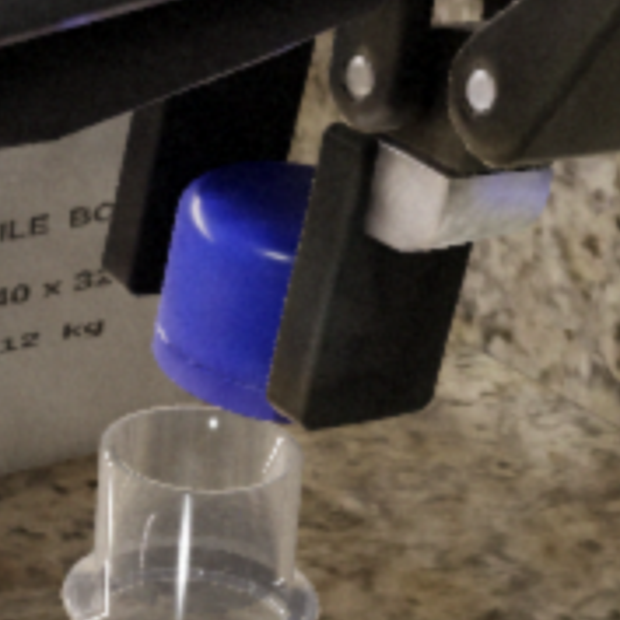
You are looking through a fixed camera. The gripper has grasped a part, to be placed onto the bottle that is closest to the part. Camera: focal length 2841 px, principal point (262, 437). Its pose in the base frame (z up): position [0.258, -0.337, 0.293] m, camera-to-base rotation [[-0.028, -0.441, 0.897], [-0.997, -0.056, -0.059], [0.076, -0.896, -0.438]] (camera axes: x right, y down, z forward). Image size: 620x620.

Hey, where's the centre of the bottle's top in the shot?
(202, 449)

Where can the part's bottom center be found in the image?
(273, 365)

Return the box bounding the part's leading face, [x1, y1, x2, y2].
[151, 308, 393, 426]

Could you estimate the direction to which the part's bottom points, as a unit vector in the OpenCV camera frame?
[-0.17, 0.86, 0.47]

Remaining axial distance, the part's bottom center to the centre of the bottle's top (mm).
9.2 mm

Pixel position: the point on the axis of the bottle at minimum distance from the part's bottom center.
(207, 382)

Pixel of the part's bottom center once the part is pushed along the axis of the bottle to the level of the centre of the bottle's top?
(267, 431)

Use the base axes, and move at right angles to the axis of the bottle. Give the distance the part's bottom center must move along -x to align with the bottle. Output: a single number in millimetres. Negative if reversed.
6.2

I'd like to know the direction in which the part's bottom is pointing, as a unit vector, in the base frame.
[0.05, 0.09, -0.99]

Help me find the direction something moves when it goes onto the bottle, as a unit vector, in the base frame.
[0.00, 0.00, -1.00]

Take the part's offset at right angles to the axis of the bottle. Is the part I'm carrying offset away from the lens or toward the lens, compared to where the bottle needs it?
It's offset away from the lens.

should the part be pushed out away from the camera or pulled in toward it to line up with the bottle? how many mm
pulled in toward the camera, 6.7 mm

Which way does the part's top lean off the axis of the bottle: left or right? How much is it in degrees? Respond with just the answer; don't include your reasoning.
right, 5 degrees

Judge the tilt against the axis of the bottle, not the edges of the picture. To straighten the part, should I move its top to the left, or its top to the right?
Top to the left

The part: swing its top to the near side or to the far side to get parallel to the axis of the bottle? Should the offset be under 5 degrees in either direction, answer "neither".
neither

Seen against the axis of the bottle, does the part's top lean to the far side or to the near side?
near side
